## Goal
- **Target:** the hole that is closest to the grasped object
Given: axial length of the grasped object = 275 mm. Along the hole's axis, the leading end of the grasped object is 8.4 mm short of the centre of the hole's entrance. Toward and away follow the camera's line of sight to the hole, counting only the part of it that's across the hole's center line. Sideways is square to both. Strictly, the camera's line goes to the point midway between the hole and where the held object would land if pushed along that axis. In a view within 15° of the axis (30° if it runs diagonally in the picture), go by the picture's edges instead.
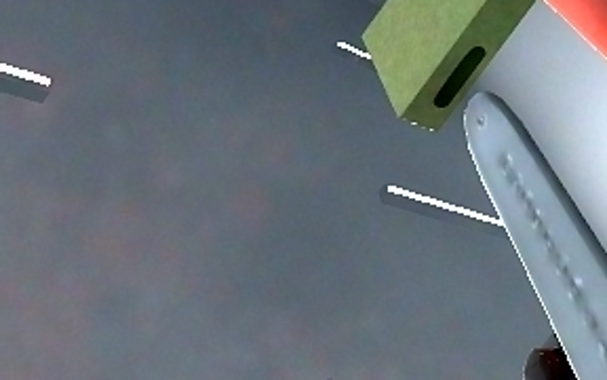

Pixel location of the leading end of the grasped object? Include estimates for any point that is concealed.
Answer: (472, 101)
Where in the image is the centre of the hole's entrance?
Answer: (459, 77)
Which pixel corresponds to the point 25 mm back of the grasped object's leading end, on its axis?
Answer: (501, 152)
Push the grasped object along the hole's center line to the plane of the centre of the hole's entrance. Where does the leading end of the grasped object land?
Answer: (463, 85)
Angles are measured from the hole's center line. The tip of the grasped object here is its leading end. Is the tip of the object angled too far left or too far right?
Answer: Too far right
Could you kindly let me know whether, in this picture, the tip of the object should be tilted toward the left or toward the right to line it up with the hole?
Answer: The tip should be tilted toward the left.
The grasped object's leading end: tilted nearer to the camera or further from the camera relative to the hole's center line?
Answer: Further
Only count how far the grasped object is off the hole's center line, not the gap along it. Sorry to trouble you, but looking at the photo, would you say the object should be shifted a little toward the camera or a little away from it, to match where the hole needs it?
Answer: toward
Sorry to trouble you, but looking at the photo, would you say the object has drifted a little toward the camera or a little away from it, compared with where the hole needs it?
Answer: away
